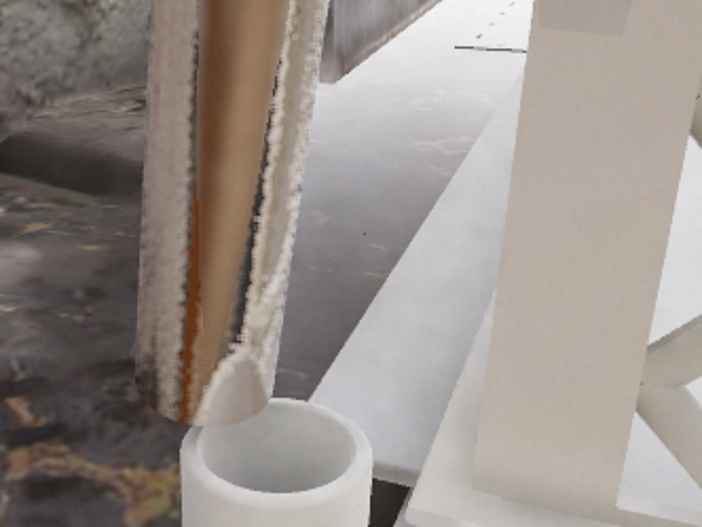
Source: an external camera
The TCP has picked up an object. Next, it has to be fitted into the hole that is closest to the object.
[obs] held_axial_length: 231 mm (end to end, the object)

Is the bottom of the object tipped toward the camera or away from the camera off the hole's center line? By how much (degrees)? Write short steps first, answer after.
If it were straight, the object would be seen about 60° from end-on
It's seen about 52° from end-on
Its back end leans 60 - 52 = 8° toward the camera, so its bottom points away from the camera
So: away, 8 deg

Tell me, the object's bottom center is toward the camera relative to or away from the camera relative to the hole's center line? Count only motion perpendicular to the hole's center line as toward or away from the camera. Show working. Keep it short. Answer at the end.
Bottom at (204, 380), hole at (276, 444)
Gap along the axis ≈ 3.2 mm
Pushed straight in, it lands at (204, 404)
Its miss has a component of 39.1 px away from the camera
Scale that way ≈ 4.94 px/mm
Offset = 39.1 / 4.94 = 7.9 mm
So: away

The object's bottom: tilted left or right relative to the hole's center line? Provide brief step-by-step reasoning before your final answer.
Bottom at (204, 380)
30 mm back along its center line: (227, 133)
If it were straight, that would be at (200, 118)
The difference has a component of 28.0 px right
At about 10.25 px/mm, that's 28.0 / 10.25 = 2.7 mm
Its back end leans asin(2.7 / 30) = 5° that way, so its bottom points left
So: left

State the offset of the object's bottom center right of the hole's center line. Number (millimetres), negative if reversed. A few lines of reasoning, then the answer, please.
Bottom at (204, 380), hole at (276, 444)
Gap along the axis ≈ 3.2 mm
Pushed straight in, it lands at (204, 404)
Its miss has a component of 72.0 px left
Scale that way ≈ 9.1 px/mm
Offset = 72.0 / 9.1 = 7.9 mm
So: -7.9

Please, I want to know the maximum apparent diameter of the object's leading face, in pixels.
138 px

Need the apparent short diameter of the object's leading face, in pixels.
86 px

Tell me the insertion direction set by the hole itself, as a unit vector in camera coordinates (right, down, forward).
[0.01, 0.91, 0.41]

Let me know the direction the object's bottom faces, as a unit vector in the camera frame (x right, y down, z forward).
[-0.07, 0.84, 0.54]

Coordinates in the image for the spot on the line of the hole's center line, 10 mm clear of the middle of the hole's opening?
(278, 361)

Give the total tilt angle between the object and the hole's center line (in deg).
10 deg
